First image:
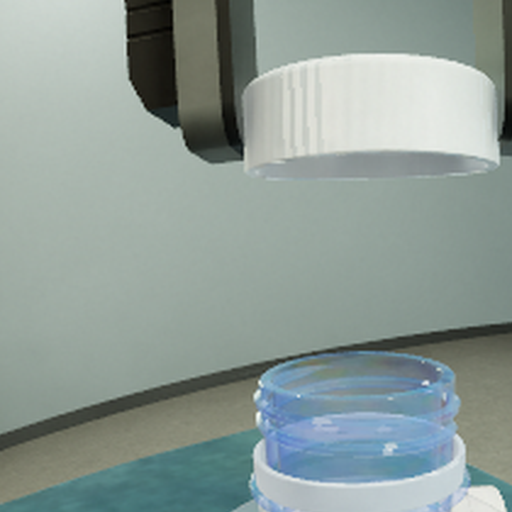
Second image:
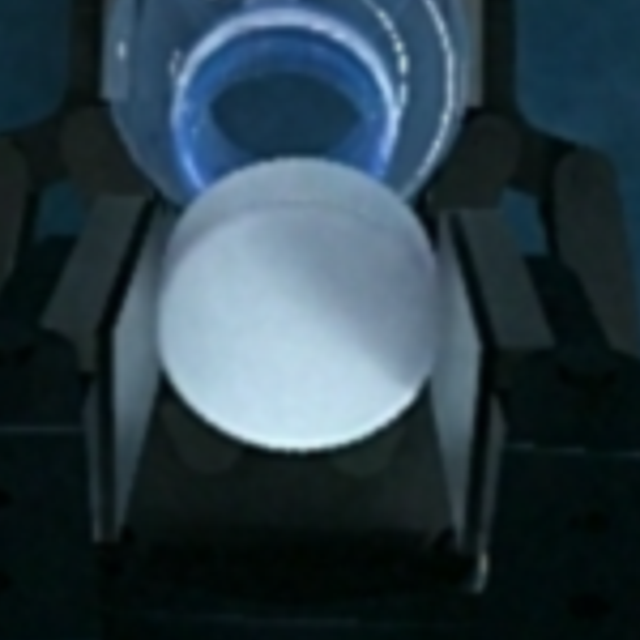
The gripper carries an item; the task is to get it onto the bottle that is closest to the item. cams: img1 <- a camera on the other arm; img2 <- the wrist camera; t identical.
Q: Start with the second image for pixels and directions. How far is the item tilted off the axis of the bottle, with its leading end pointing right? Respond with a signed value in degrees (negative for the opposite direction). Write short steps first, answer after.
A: Leading end at (299, 285)
10 mm back along its center line: (297, 323)
If it were straight, that would be at (297, 330)
The difference has a component of 1.0 px left
At about 9.27 px/mm, that's 1.0 / 9.27 = 0.1 mm
Its rear end leans asin(0.1 / 10) = 1° that way, so its leading end points right
So: 1

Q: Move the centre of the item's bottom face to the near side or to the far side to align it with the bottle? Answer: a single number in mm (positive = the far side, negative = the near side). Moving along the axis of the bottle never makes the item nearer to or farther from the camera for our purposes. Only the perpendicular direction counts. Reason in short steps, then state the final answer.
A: The second image: leading end at (299, 285), bottle at (281, 156)
The first image: leading end at (372, 167), bottle at (356, 372)
Let g be the gap along the axis, d the offset away from the second image's camera, and s the offset to the right in the second image
s ≈ 2.9 mm
In the second image it looks 14.8 mm out along the axis: 0.41 g + 0.91 d - 0.02 s = 14.8
In the first image it looks 27.5 mm out along the axis: 0.97 g - 0.25 d - 0.01 s = 27.5
Solving: g = 29.2 mm, d = 3.2 mm
So: -3.2

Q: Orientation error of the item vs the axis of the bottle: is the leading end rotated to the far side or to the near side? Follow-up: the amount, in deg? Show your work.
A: If it were straight, the item would be seen about 29° from end-on
It's seen about 25° from end-on
Its rear end leans 29 - 25 = 4° to the near side, so its leading end points to the far side
So: Far side, 4°

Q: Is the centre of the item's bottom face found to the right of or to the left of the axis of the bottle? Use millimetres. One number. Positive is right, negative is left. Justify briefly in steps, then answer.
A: Leading end at (299, 285), bottle at (281, 156)
Gap along the axis ≈ 29.2 mm
Pushed straight on, it lands at (302, 178)
Its miss has a component of 22.0 px right
Scale that way ≈ 7.54 px/mm
Offset = 22.0 / 7.54 = 2.9 mm
So: 2.9
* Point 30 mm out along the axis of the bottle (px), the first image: (349, 163)
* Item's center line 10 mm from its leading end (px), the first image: (368, 95)
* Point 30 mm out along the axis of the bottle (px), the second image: (274, 264)
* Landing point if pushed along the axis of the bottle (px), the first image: (377, 377)

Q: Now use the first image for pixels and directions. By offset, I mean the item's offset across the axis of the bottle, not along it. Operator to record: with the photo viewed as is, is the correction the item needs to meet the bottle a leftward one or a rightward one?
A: Leftward

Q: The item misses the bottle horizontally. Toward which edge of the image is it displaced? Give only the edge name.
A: right

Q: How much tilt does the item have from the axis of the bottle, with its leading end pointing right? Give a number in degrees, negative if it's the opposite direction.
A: 1
